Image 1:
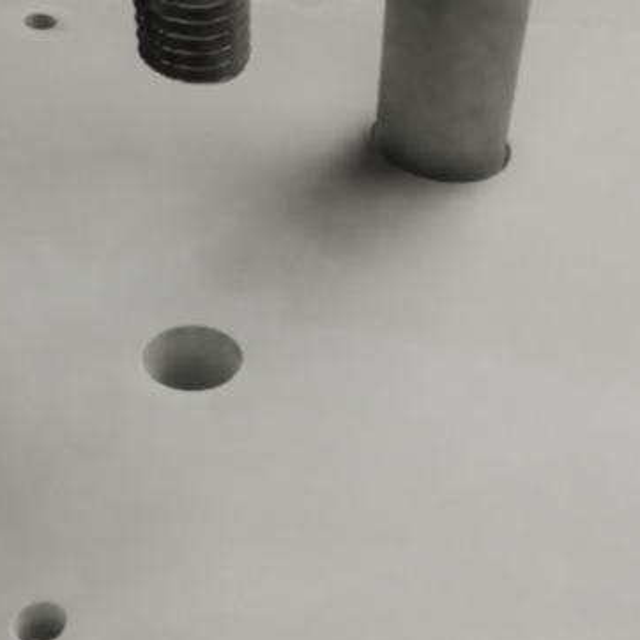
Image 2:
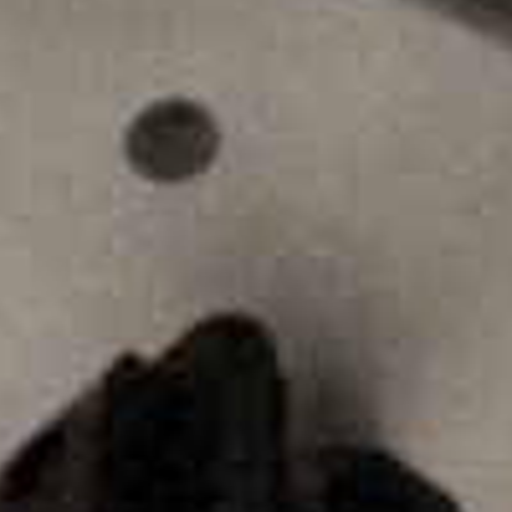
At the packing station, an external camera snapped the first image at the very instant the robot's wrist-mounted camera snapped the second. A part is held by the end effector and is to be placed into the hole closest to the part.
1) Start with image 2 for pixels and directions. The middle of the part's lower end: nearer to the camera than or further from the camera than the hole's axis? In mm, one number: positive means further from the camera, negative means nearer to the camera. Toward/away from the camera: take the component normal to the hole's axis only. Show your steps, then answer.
Image 2: leading end at (225, 352), hole at (172, 142)
Image 1: leading end at (195, 55), hole at (192, 356)
Let g be the gap along the axis, d the offset away from image 2's camera, and s the offset to the right in image 2
s ≈ 0.0 mm
In image 2 it looks 18.1 mm out along the axis: 0.54 g + 0.84 d = 18.1
In image 1 it looks 1.7 mm across the axis (right is positive): 0.71 d - 0.7 s = 1.7
Solving: g = 29.8 mm, d = 2.4 mm
Answer: 2.4
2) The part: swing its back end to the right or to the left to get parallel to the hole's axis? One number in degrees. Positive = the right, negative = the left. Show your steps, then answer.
Leading end at (225, 352)
10 mm back along its center line: (231, 419)
If it were straight, that would be at (244, 426)
The difference has a component of 11.0 px to the left
At about 12.52 px/mm, that's 11.0 / 12.52 = 0.9 mm
Its back end leans asin(0.9 / 10) = 5° that way, so its leading end points to the right
Answer: 5
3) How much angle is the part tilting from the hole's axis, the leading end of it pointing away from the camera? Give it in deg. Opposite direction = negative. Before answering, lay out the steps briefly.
If it were straight, the part would be seen about 38° from end-on
It's seen about 33° from end-on
Its back end leans 38 - 33 = 5° nearer to the camera, so its leading end points further from the camera
Answer: 5
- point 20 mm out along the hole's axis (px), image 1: (180, 176)
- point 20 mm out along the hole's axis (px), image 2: (203, 263)
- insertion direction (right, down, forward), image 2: [-0.11, -0.48, 0.87]
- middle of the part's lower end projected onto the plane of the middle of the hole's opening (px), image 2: (178, 163)
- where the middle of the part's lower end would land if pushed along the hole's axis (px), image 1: (210, 344)
